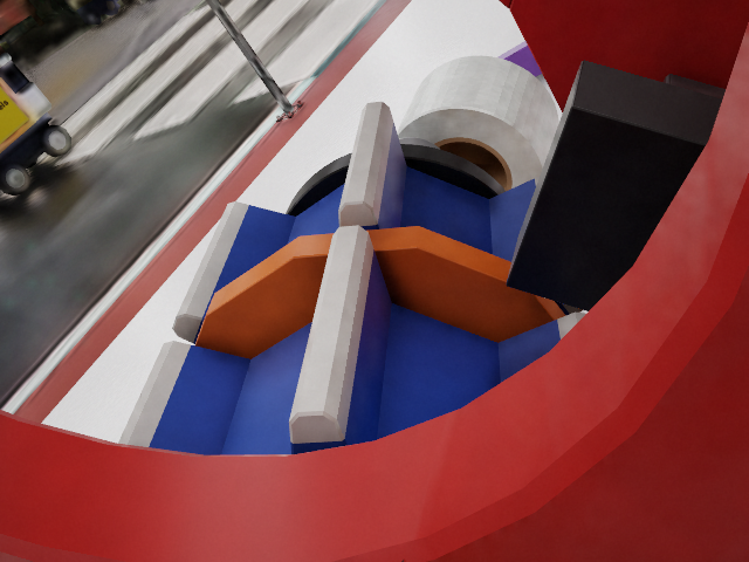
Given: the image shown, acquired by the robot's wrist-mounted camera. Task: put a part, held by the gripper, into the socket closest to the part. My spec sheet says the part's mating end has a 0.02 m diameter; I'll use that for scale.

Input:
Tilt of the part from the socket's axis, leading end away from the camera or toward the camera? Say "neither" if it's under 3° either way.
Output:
Away

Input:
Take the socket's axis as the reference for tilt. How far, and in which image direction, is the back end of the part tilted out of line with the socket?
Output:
8° to the right

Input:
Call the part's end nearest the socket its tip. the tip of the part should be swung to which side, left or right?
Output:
right

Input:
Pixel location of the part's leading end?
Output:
[411, 169]

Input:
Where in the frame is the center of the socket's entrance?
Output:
[464, 178]

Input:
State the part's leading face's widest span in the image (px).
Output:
76

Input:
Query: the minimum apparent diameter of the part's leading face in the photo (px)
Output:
69

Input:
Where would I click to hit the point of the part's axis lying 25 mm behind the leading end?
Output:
[406, 221]

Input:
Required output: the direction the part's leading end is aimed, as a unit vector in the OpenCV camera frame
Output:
[0.08, -0.55, 0.83]

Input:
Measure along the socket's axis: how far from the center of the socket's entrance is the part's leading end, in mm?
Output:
4 mm

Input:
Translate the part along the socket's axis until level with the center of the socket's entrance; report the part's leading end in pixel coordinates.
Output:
[415, 160]

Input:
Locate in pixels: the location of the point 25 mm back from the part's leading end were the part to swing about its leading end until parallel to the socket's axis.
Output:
[383, 234]

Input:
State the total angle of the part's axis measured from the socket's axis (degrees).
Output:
15
